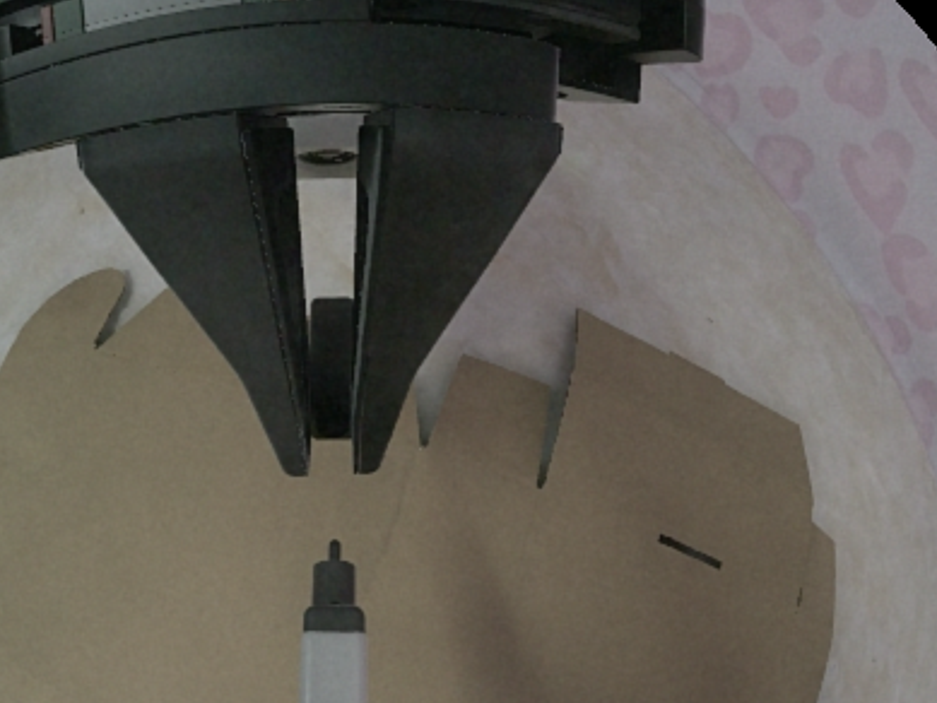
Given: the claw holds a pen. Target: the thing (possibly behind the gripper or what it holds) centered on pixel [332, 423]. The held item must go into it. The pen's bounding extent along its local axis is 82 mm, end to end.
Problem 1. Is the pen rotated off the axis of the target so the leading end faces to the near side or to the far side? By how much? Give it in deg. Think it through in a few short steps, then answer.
If it were straight, the pen would be seen about 64° from end-on
It's seen about 65° from end-on
Its rear end leans 65 - 64 = 1° to the far side, so its leading end points to the near side
=> Near side, 1 degree
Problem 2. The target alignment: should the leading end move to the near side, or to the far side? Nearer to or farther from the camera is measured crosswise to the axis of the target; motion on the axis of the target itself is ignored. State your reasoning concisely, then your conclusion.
Leading end at (335, 539), target at (332, 423)
Gap along the axis ≈ 27.6 mm
Pushed straight in, it lands at (335, 440)
Its miss has a component of 17.1 px to the far side
Scale that way ≈ 2.49 px/mm
Offset = 17.1 / 2.49 = 6.9 mm
=> Near side
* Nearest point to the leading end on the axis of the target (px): (331, 525)
